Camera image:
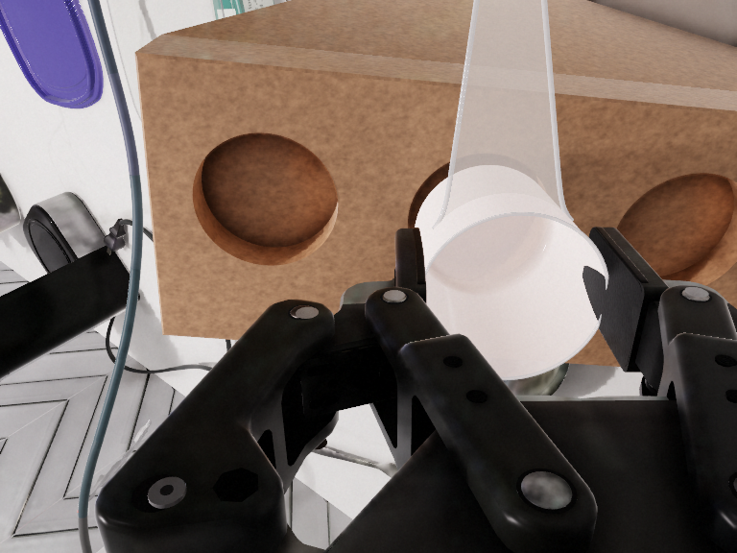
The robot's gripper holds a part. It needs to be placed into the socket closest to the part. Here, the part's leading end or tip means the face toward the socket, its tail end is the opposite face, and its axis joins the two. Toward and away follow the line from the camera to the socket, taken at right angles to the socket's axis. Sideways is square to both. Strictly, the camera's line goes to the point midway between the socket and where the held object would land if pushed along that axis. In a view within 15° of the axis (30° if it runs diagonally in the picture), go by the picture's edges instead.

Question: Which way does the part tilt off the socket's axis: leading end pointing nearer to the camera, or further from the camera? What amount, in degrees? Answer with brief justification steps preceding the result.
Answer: If it were straight, the part would be seen about 29° from end-on
It's seen about 24° from end-on
Its tail end leans 29 - 24 = 5° nearer to the camera, so its leading end points further from the camera
=> Further, 5°
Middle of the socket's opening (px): (478, 221)
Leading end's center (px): (482, 229)
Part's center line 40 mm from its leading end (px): (506, 287)
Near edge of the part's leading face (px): (460, 169)
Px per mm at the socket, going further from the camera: 2.7
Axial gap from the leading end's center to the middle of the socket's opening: 6.1 mm
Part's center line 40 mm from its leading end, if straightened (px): (508, 298)
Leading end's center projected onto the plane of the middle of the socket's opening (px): (479, 221)
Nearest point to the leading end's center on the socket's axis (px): (481, 229)
